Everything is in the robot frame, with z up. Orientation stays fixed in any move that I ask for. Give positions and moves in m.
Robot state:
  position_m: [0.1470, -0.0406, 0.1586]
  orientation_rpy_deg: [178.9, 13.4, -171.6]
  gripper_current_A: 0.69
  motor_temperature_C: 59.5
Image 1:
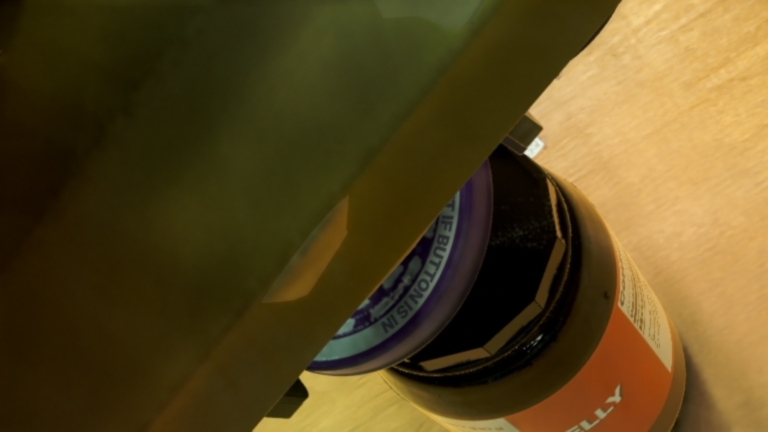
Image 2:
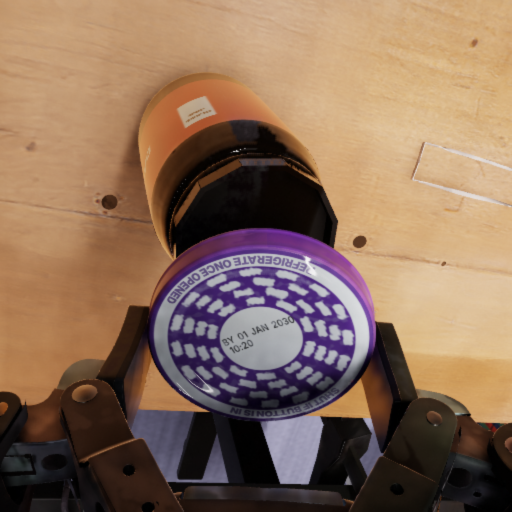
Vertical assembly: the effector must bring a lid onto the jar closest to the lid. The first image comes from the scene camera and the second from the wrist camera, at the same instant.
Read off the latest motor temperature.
59.5 C

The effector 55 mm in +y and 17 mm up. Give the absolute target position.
[0.1470, 0.0144, 0.1756]
